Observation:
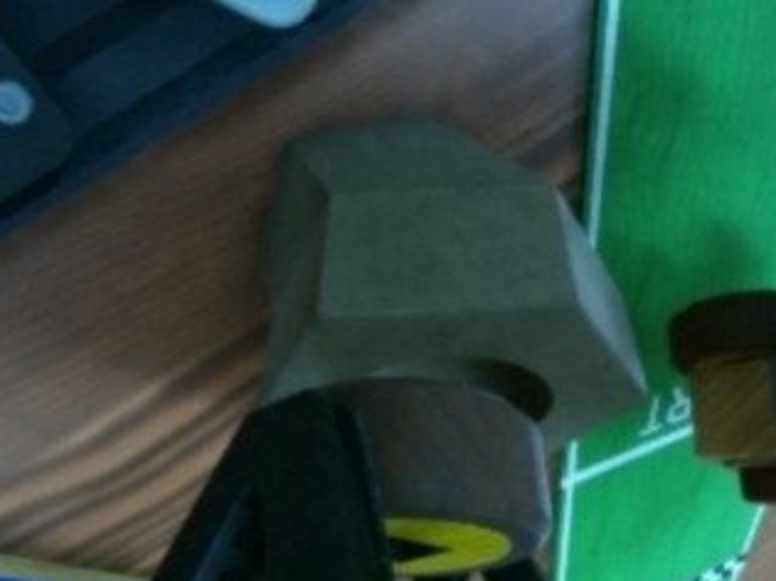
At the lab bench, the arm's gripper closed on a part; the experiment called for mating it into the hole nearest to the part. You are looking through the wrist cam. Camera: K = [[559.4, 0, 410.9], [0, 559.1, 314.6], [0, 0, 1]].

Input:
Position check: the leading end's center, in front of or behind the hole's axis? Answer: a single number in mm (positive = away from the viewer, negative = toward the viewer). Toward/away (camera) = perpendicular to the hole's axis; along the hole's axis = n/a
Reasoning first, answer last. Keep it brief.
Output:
Leading end at x=397, y=436, hole at x=449, y=408
Gap along the axis ≈ 21.8 mm
Pushed straight in, it lands at x=398, y=338
Its miss has a component of 69.8 px toward the viewer
Scale that way ≈ 2.06 px/mm
Offset = 69.8 / 2.06 = 33.9 mm
So: -33.9
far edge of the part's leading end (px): x=403, y=481
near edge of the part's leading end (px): x=388, y=371
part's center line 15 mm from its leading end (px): x=396, y=519
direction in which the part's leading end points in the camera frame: [-0.01, -0.82, 0.58]
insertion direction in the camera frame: [0.00, -0.82, 0.57]
